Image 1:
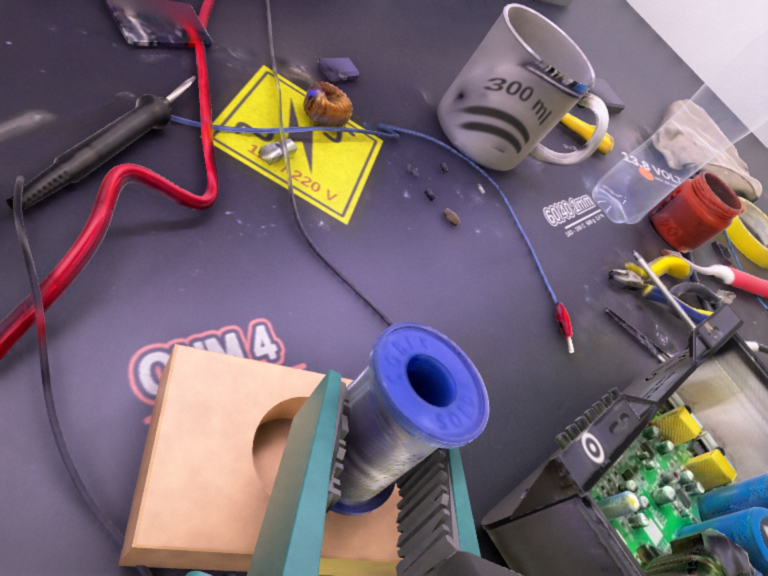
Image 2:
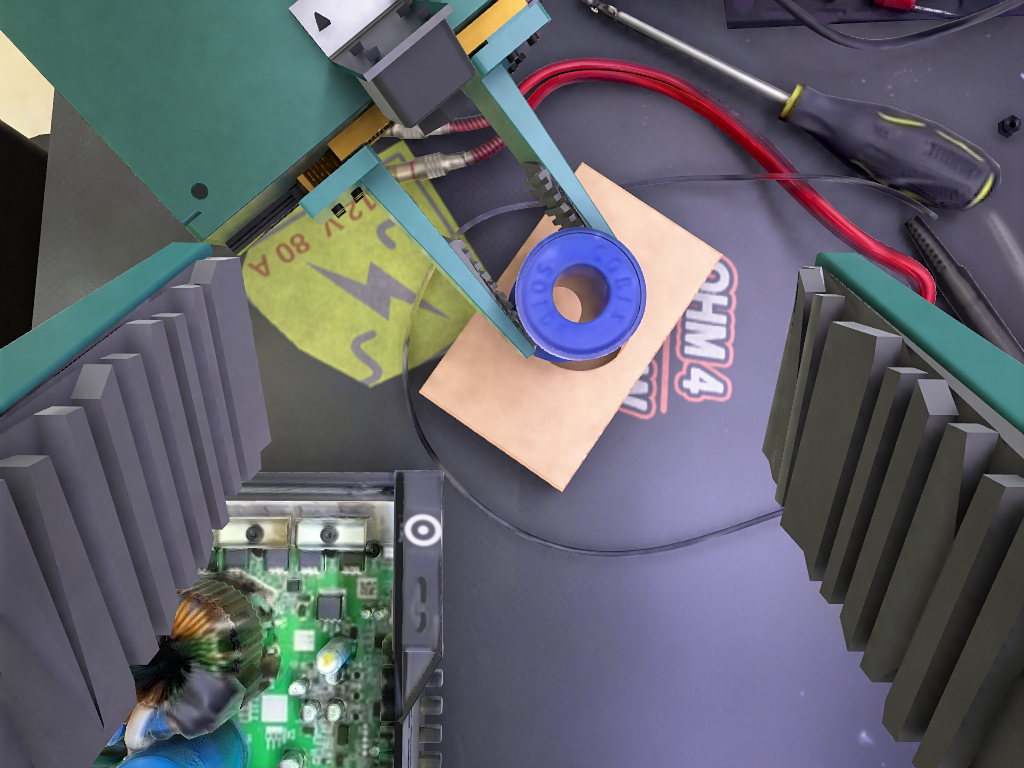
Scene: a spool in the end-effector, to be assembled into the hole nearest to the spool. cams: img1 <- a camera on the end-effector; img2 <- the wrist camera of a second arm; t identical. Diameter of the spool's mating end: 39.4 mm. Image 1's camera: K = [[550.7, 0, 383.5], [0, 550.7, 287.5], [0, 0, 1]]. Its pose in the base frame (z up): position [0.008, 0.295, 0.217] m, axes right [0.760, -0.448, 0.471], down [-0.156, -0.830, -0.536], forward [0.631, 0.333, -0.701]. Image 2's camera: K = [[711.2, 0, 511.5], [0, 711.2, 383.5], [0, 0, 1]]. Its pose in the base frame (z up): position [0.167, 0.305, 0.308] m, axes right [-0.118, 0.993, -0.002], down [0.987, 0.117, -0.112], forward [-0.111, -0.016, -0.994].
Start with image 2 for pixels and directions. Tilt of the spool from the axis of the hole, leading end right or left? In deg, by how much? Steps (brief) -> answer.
Leading end at [559, 309]
50 mm back along its center line: [581, 295]
If it were straight, that would be at [569, 273]
The difference has a component of 11.6 px right
At about 3.29 px/mm, that's 11.6 / 3.29 = 3.5 mm
Its tail end leans asin(3.5 / 50) = 4° that way, so its leading end points left
Answer: 4° left

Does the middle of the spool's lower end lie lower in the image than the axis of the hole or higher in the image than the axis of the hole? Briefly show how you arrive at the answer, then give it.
Leading end at [559, 309], hole at [579, 316]
Gap along the axis ≈ 17.0 mm
Pushed straight in, it lands at [556, 318]
Its miss has a component of 2.1 px down in the image
Scale that way ≈ 2.47 px/mm
Offset = 2.1 / 2.47 = 0.9 mm
Answer: Lower

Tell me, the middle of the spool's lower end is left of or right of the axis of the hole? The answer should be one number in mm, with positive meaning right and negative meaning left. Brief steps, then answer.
Leading end at [559, 309], hole at [579, 316]
Gap along the axis ≈ 17.0 mm
Pushed straight in, it lands at [556, 318]
Its miss has a component of 22.8 px left
Scale that way ≈ 2.52 px/mm
Offset = 22.8 / 2.52 = 9.0 mm
Answer: -9.0

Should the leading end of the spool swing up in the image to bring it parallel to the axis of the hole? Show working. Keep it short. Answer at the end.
Leading end at [559, 309]
50 mm back along its center line: [581, 295]
If it were straight, that would be at [569, 273]
The difference has a component of 21.8 px down in the image
At about 3.22 px/mm, that's 21.8 / 3.22 = 6.8 mm
Its tail end leans asin(6.8 / 50) = 8° that way, so its leading end points up in the image
Answer: No
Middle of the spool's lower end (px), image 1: [344, 458]
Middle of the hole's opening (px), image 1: [310, 452]
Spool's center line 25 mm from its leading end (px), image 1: [382, 423]
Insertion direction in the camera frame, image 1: [-0.47, 0.54, 0.70]
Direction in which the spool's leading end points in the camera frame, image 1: [-0.52, 0.62, 0.58]
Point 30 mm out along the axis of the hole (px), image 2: [587, 299]
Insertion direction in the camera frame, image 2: [0.00, 0.11, 0.99]
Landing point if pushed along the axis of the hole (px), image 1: [324, 473]
